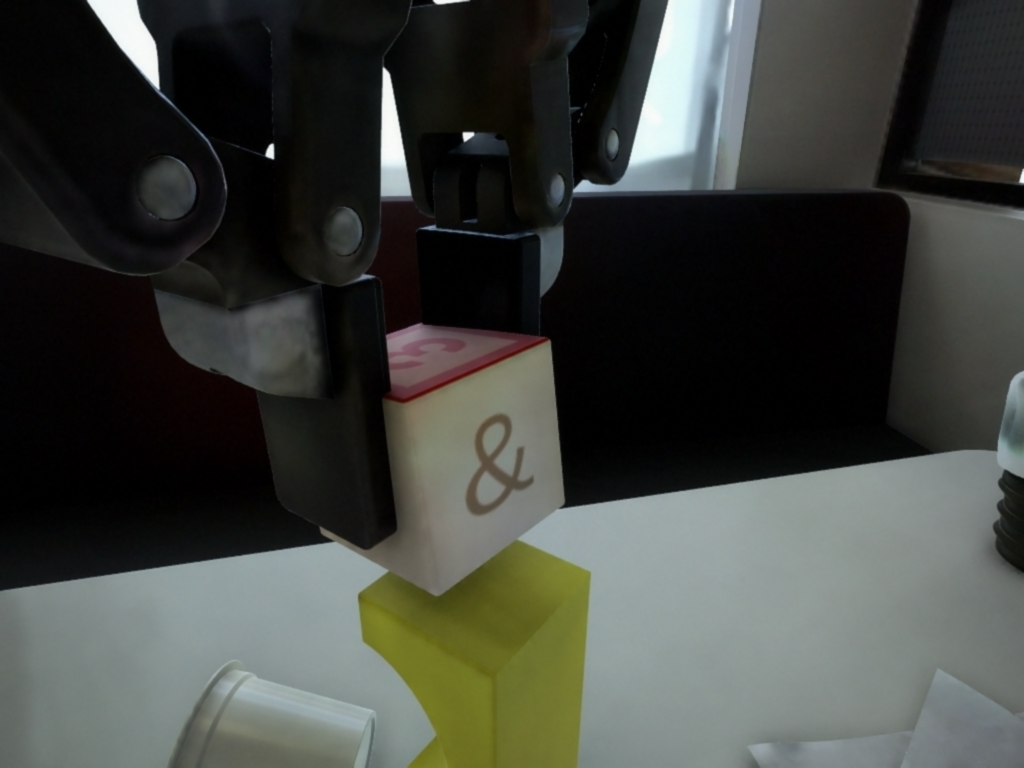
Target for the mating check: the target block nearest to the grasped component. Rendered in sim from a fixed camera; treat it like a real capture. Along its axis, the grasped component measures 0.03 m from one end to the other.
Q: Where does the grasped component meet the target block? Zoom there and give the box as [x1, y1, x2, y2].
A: [130, 258, 640, 768]
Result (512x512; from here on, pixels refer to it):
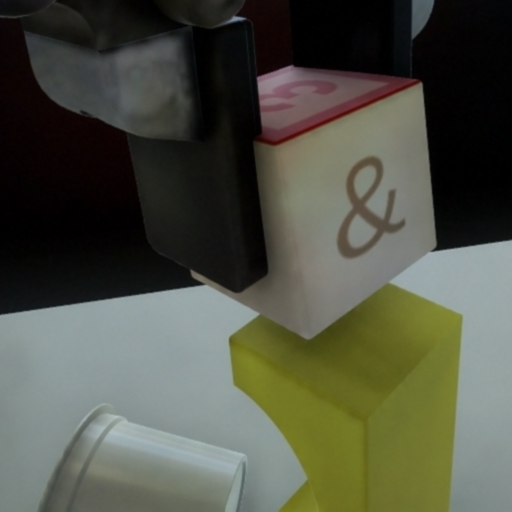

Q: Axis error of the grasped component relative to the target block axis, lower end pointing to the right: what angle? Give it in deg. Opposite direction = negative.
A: 6

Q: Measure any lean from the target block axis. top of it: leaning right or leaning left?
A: left

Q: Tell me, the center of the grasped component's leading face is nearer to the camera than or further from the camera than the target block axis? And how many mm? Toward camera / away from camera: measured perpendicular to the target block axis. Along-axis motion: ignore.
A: 6 mm further

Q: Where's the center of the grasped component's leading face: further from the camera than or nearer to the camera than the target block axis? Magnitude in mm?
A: 6 mm further

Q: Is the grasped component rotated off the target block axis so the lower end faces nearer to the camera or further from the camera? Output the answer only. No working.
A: Nearer

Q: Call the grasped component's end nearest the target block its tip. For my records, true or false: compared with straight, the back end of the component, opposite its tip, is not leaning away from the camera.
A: False

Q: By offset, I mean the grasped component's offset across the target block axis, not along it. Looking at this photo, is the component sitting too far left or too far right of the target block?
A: It's sitting too far left.

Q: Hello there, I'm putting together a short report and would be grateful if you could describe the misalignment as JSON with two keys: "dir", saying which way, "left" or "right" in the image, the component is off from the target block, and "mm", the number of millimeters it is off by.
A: {"dir": "left", "mm": 5}

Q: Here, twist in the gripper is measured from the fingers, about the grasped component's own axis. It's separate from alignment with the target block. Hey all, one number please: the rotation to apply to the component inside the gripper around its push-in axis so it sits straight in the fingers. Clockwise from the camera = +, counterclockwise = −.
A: -5°

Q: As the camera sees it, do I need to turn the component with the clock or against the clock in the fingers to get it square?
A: against

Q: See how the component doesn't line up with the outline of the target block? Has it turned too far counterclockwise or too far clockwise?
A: clockwise
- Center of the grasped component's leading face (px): (315, 263)
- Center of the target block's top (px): (348, 325)
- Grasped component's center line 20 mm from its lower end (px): (297, 155)
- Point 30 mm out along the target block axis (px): (346, 167)
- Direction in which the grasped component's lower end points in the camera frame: [0.11, 0.94, 0.33]
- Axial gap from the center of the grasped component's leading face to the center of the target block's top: 9 mm
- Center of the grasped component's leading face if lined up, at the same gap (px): (348, 281)
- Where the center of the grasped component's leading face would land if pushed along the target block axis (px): (316, 306)
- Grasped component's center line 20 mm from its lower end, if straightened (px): (310, 157)
